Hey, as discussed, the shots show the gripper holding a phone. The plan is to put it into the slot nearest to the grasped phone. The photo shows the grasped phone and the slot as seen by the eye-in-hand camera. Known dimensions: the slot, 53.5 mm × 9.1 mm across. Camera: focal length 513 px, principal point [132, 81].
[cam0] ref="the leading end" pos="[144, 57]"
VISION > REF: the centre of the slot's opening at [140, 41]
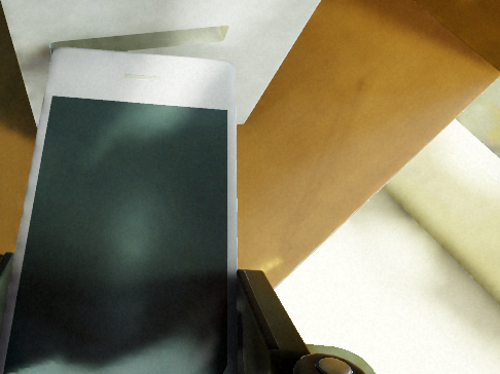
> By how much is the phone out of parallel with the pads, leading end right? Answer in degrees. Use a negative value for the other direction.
2

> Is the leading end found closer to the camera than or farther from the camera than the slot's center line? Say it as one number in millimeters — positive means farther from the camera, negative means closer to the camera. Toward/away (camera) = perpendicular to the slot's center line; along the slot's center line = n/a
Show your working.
Leading end at [144, 57], slot at [140, 41]
Gap along the axis ≈ 7.1 mm
Pushed straight in, it lands at [140, 37]
Its miss has a component of 4.3 px closer to the camera
Scale that way ≈ 1.76 px/mm
Offset = 4.3 / 1.76 = 2.4 mm
=> -2.4

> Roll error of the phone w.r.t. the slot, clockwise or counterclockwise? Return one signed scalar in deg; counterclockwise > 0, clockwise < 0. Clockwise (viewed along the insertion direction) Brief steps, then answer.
Across its leading end, its midline runs from [57, 49] to [231, 65]
Matched to the slot, that would run from [57, 49] to [231, 66]
So it's rolled about 1° counterclockwise
=> 1

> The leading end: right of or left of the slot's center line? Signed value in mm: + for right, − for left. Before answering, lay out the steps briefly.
Leading end at [144, 57], slot at [140, 41]
Gap along the axis ≈ 7.1 mm
Pushed straight in, it lands at [140, 37]
Its miss has a component of 1.3 px right
Scale that way ≈ 3.36 px/mm
Offset = 1.3 / 3.36 = 0.4 mm
=> 0.4
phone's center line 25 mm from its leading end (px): [137, 138]
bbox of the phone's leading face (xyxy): [56, 43, 234, 72]
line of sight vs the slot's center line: 59 degrees
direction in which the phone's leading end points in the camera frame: [0.08, -0.88, 0.46]
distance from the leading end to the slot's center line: 2.5 mm
